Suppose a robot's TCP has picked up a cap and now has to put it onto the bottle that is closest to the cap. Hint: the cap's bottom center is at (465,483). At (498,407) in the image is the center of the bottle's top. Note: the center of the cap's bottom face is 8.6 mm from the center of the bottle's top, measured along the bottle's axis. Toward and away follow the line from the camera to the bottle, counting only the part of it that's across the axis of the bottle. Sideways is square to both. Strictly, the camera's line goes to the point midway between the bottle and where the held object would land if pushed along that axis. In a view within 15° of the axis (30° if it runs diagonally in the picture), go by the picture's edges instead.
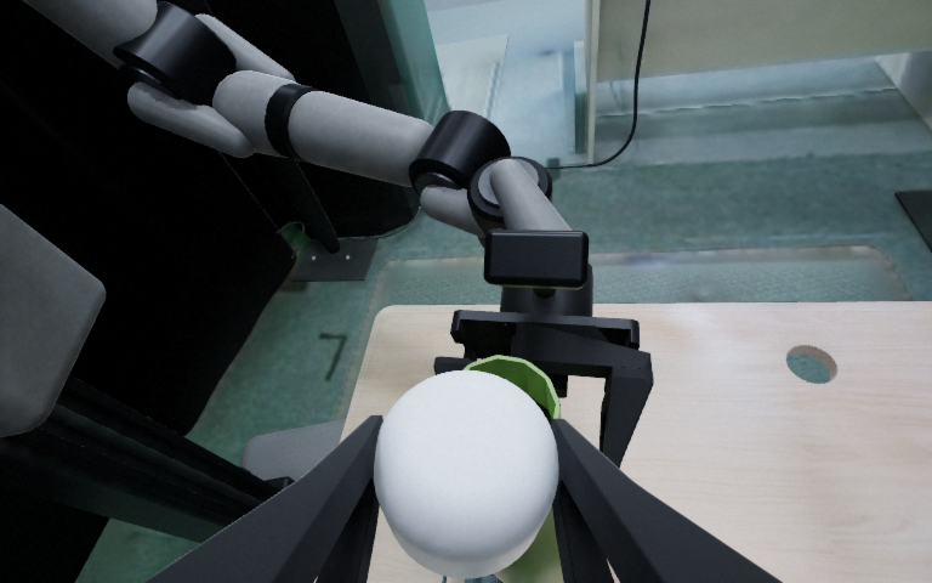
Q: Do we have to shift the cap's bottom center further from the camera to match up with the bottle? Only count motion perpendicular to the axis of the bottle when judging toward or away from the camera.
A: yes

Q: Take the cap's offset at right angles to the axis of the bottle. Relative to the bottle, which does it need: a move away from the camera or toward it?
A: away

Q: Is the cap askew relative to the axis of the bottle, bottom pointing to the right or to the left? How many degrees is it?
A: 12° left

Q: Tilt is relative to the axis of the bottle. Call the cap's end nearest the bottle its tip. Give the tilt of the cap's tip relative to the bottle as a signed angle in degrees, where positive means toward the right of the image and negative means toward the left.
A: -12°

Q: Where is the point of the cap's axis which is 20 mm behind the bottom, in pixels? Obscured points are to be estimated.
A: (467,456)

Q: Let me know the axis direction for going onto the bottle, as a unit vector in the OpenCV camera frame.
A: [0.18, 0.60, 0.78]

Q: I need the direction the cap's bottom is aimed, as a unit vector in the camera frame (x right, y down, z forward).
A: [-0.02, 0.64, 0.77]

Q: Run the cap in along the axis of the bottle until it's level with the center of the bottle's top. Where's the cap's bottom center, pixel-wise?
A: (470,492)

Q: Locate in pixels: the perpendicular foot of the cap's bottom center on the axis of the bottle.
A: (495,395)
